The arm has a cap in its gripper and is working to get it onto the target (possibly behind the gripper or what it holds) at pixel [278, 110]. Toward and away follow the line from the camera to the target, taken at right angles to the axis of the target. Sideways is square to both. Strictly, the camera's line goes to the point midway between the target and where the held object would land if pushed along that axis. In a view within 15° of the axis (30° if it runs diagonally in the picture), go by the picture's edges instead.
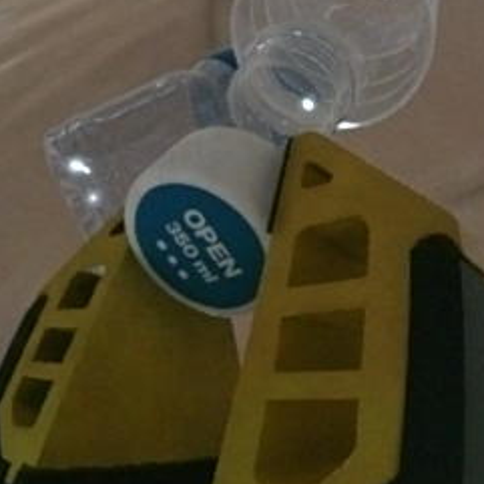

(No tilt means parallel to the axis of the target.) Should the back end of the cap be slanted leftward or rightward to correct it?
It should be slanted rightward.
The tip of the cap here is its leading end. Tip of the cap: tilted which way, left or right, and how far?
6° to the right
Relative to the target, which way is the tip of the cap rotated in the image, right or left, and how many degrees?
Right, 6 degrees
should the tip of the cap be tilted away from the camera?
no
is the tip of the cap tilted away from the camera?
yes
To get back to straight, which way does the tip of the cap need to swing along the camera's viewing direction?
Toward the camera
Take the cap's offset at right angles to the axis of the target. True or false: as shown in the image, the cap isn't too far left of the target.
True
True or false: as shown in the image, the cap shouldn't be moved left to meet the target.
False
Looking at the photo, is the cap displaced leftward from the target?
No
